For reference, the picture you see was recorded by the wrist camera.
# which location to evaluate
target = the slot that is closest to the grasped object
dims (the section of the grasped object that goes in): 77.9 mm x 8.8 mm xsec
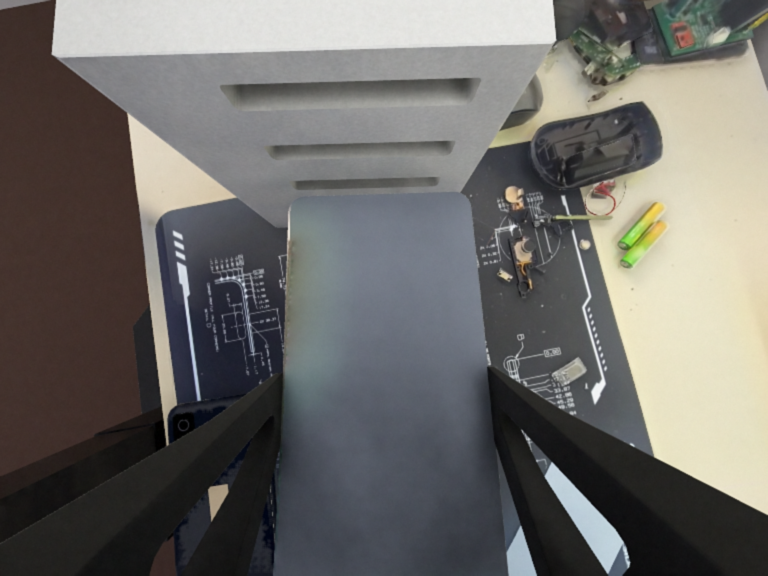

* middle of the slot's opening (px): (360, 150)
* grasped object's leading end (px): (379, 197)
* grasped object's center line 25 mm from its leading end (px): (381, 251)
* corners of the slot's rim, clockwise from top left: (262, 145), (456, 140), (449, 155), (273, 160)
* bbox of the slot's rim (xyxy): [262, 140, 456, 160]
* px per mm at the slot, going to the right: 2.3
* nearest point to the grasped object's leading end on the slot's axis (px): (361, 194)
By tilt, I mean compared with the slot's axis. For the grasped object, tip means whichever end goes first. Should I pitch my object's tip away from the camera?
No.
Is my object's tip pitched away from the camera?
Yes.
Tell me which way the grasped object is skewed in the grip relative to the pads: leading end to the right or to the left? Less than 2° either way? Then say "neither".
neither
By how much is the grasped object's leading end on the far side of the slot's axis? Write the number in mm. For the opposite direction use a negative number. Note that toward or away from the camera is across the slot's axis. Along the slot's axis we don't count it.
+4
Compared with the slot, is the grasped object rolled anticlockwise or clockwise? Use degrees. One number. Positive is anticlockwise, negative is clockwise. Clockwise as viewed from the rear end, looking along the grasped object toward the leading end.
0
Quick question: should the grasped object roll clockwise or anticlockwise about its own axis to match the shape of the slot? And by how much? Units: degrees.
0°
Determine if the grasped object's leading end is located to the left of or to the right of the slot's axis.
right
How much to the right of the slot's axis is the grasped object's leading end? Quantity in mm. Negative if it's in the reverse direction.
+8
